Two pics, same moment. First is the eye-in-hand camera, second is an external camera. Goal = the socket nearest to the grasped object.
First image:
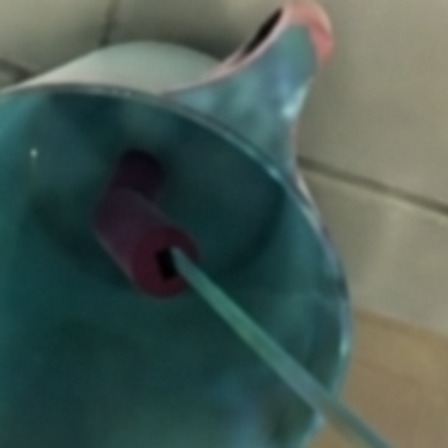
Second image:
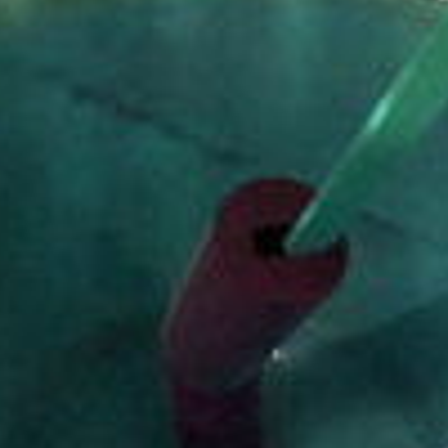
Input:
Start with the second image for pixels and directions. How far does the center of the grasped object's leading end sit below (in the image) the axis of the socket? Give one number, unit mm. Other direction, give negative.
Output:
+1.2
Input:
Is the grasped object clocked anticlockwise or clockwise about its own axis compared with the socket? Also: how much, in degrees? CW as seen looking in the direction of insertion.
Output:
3° anticlockwise
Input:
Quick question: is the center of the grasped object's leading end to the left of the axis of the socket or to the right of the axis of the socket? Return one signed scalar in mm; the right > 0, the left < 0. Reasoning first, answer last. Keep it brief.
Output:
Leading end at (306, 246), socket at (283, 240)
Gap along the axis ≈ 2.4 mm
Pushed straight in, it lands at (299, 255)
Its miss has a component of 17.6 px to the right
Scale that way ≈ 10.02 px/mm
Offset = 17.6 / 10.02 = 1.8 mm
Final answer: +1.8
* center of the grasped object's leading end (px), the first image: (176, 258)
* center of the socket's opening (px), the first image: (166, 264)
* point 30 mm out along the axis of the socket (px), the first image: (218, 316)
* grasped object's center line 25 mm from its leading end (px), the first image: (222, 300)
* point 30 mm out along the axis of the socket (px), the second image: (404, 72)
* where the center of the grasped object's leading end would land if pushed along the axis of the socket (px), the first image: (173, 254)
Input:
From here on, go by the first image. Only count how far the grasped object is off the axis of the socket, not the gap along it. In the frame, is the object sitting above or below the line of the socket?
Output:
Above
